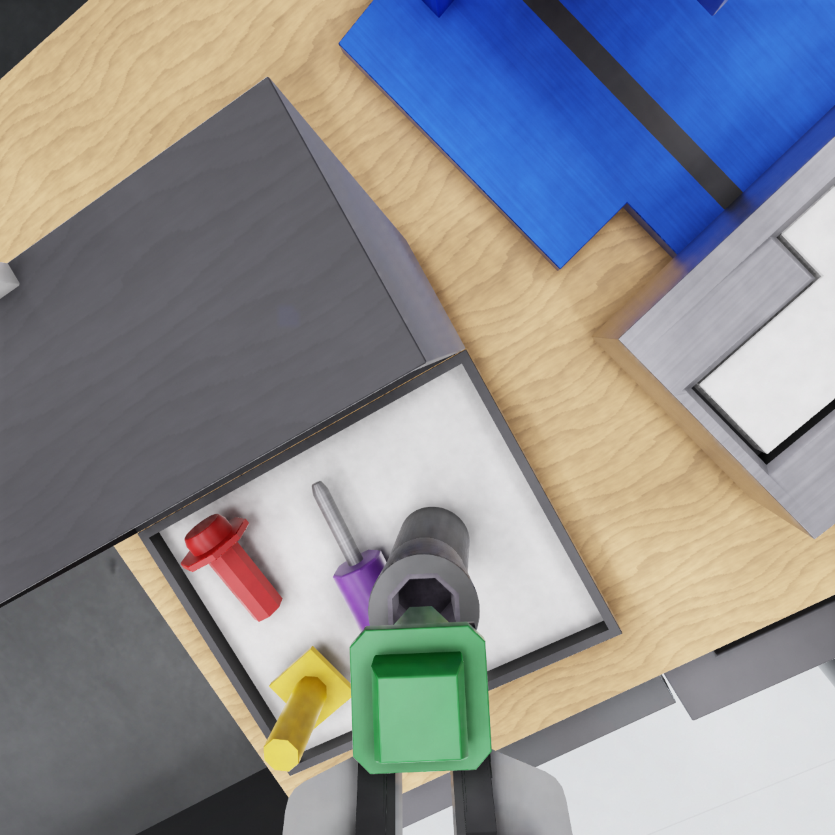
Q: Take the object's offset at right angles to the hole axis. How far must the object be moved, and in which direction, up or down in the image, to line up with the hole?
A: 3 mm up

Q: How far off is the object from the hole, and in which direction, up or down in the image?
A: 3 mm down

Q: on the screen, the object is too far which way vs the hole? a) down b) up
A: a
